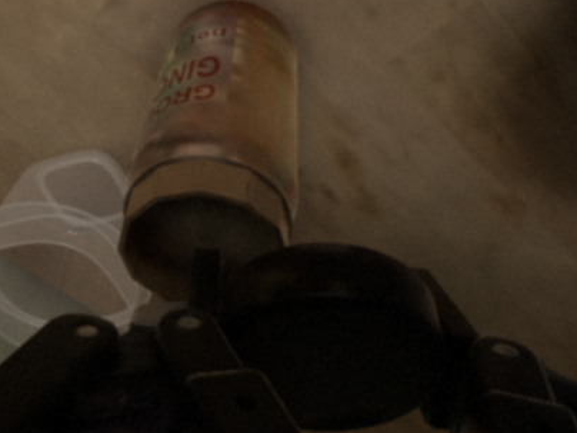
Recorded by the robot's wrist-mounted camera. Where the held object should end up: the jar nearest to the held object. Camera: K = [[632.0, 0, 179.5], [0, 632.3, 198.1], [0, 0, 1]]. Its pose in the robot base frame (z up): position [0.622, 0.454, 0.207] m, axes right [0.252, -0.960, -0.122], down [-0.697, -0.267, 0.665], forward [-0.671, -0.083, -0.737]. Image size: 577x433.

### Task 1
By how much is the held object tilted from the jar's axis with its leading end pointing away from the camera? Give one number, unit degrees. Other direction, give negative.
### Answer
1
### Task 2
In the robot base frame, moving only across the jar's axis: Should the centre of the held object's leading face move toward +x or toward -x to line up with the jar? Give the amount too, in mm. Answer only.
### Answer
-x, 7.5 mm
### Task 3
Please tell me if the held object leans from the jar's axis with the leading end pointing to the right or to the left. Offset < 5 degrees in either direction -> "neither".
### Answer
neither
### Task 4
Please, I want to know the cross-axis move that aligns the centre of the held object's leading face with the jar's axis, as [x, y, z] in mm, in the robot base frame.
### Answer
[-7.5, 27.3, 0.0]
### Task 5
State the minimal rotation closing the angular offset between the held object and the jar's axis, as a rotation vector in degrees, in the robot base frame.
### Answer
[-1, -1, 0]
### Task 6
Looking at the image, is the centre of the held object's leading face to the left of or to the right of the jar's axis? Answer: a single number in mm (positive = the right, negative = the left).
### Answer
28.3
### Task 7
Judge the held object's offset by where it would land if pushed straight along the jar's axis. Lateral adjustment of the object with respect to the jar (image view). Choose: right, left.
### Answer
Left
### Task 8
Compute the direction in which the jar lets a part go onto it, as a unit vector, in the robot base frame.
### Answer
[0.00, 0.00, -1.00]
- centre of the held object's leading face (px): x=321, y=316
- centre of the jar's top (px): x=202, y=254
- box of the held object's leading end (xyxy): [215, 241, 434, 377]
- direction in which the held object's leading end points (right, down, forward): [0.11, -0.66, 0.75]
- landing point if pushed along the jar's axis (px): x=318, y=264
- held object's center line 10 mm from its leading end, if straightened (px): x=323, y=354
